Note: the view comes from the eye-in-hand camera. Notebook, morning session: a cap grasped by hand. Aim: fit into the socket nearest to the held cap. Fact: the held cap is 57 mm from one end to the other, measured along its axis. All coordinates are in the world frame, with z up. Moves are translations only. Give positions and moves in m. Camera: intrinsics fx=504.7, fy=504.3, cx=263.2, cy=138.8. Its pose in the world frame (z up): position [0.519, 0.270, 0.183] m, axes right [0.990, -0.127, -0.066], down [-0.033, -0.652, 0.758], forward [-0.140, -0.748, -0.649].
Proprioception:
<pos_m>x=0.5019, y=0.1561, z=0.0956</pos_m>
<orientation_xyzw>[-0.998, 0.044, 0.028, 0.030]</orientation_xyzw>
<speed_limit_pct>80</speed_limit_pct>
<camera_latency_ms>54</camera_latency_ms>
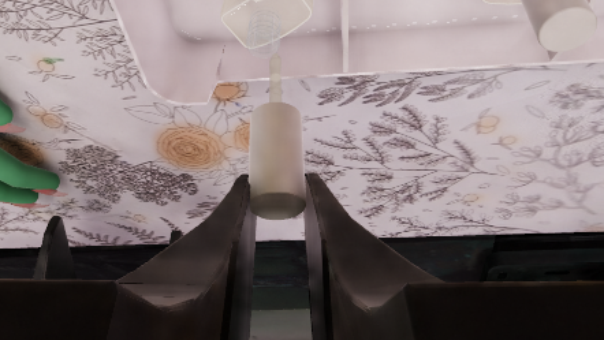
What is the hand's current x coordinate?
0.5019
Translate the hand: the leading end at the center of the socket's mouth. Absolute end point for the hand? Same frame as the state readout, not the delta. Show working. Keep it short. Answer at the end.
Now at x=0.5019, y=0.1561, z=0.0956
Move by x=-0.0044, y=0.0002, z=-0.0046
x: 0.5019 - 0.0044 = 0.4975
y: 0.1561 + 0.0002 = 0.1563
z: 0.0956 - 0.0046 = 0.0910
Answer: x=0.4975, y=0.1563, z=0.0910
